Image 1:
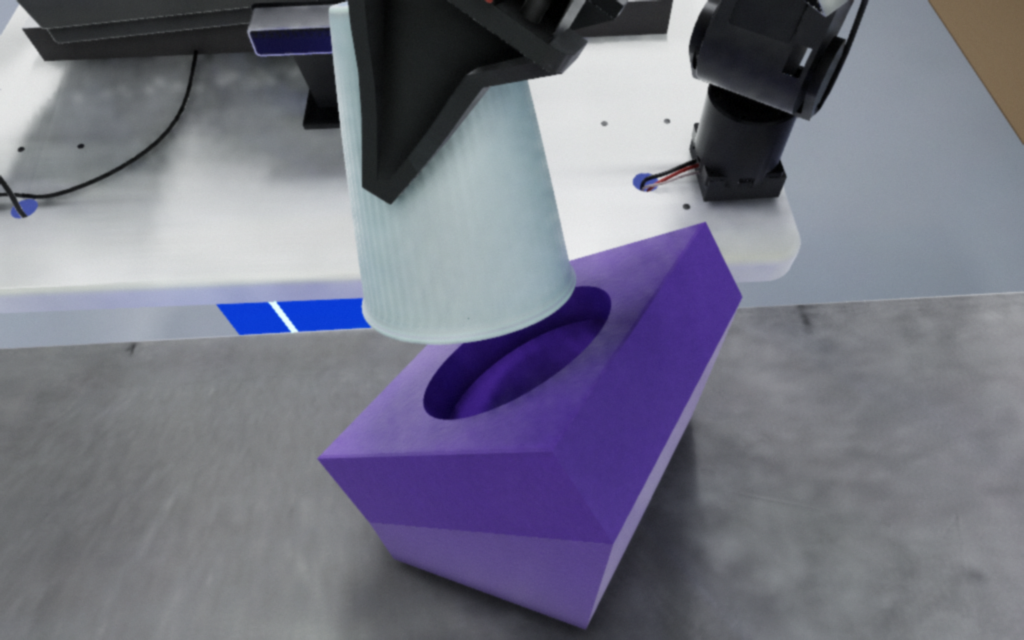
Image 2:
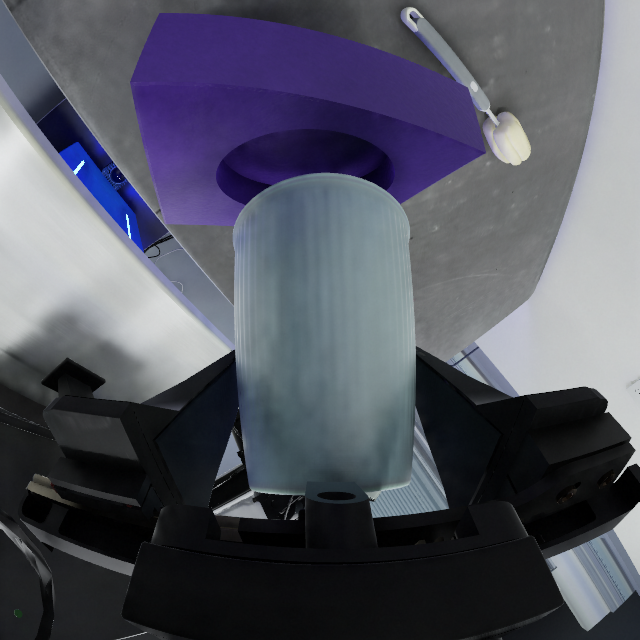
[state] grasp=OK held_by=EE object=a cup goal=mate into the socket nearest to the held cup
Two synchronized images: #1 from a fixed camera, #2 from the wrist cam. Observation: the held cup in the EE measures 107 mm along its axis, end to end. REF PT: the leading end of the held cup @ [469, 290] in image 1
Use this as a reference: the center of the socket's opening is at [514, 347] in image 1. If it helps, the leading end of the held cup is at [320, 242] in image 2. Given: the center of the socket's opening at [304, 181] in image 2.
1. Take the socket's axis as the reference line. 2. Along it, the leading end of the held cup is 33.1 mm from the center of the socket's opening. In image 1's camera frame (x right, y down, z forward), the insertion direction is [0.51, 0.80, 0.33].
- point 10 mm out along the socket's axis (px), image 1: [502, 328]
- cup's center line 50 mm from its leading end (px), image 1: [447, 166]
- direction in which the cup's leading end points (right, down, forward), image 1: [0.13, 0.87, 0.48]
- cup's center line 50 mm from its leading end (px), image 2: [324, 340]
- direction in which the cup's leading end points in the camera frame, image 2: [-0.03, -0.89, 0.45]
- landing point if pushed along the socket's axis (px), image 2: [319, 179]
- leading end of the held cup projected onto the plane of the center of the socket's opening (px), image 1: [512, 355]
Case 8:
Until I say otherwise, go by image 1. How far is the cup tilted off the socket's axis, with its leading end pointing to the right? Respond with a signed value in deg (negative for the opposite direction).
-21
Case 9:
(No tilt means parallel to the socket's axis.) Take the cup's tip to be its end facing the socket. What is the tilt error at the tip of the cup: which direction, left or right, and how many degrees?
Left, 21°
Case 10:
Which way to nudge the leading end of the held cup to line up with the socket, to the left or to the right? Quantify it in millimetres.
right, 2.7 mm
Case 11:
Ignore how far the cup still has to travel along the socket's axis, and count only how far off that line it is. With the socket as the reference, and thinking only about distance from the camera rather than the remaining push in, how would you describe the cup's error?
Closer to the camera than the target
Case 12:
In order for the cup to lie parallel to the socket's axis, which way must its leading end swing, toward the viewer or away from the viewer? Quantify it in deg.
toward, 13°
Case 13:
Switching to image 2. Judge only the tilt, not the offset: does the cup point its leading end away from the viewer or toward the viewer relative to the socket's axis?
away
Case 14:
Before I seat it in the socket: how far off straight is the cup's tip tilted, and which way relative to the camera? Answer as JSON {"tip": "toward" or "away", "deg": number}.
{"tip": "away", "deg": 24}
